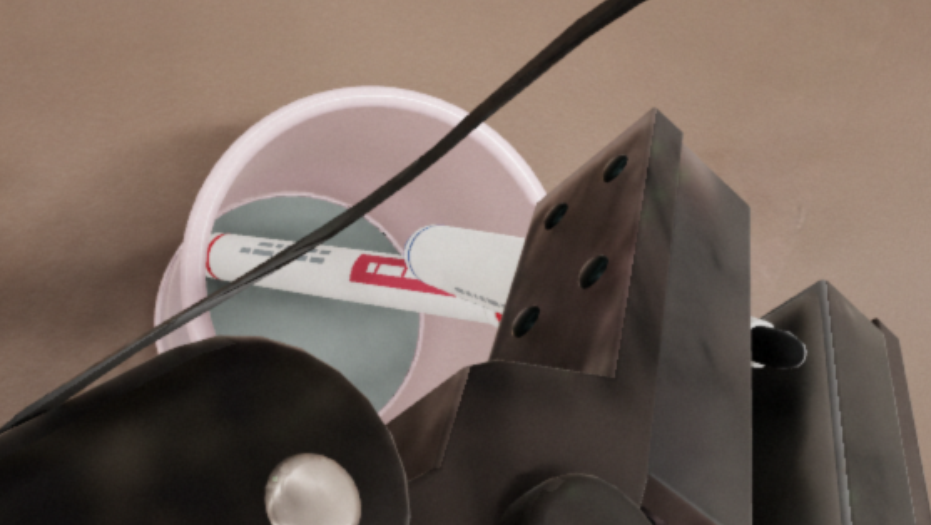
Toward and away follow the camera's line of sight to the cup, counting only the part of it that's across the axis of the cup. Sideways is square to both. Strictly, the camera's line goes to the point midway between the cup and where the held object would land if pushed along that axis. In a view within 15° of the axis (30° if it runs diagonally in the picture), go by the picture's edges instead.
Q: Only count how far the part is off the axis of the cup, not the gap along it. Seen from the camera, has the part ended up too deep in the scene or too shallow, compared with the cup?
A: Too deep
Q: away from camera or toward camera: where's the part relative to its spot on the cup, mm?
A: away from camera, 8.2 mm
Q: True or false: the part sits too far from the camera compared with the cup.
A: True
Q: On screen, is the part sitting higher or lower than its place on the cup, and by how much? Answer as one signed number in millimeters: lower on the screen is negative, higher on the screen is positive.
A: +1.2 mm
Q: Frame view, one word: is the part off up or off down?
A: up
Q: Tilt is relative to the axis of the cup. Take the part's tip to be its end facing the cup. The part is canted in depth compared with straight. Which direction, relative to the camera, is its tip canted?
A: Away from the camera
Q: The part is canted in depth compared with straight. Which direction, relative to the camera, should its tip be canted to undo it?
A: Toward the camera
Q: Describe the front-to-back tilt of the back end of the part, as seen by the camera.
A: Leaning toward the camera
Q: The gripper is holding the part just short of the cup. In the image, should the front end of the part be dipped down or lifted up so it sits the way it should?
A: down
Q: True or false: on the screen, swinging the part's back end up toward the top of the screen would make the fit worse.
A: False
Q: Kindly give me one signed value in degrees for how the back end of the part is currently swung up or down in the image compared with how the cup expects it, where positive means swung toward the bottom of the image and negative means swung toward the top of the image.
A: +10.5°
